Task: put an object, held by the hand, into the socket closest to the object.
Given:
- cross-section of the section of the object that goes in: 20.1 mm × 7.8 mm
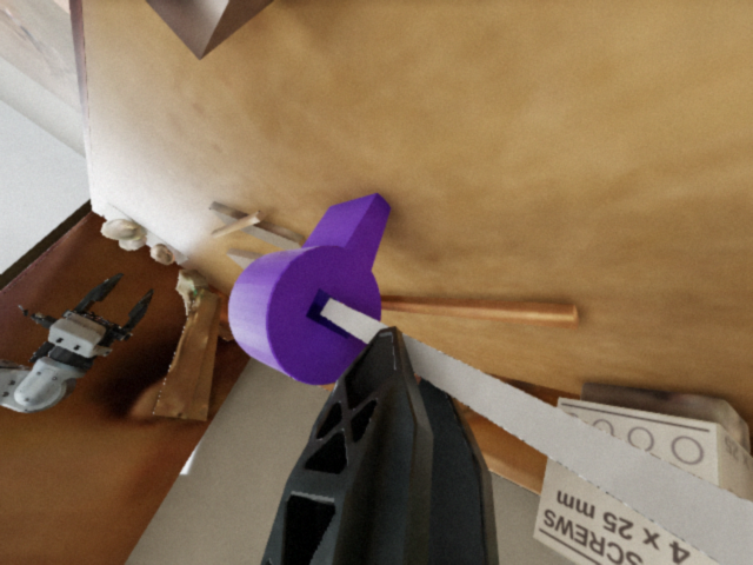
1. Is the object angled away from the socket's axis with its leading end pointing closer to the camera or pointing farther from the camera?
farther
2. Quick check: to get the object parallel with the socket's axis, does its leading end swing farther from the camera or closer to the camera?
closer
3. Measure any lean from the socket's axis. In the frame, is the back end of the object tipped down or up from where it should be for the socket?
down
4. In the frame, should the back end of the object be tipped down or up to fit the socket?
up
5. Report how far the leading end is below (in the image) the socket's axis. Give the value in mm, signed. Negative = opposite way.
0
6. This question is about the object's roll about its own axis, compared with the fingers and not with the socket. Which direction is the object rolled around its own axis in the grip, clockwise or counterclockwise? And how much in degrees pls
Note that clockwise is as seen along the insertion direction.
7 degrees counterclockwise
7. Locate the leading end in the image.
(341, 316)
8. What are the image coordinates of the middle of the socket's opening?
(334, 314)
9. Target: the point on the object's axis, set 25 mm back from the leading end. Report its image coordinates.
(375, 335)
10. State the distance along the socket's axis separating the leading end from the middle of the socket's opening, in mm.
5
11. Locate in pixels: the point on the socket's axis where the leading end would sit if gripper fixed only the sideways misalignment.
(341, 316)
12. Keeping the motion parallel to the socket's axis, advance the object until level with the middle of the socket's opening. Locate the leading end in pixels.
(334, 314)
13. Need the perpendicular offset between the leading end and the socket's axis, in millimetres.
0
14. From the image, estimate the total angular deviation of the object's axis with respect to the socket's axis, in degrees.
12
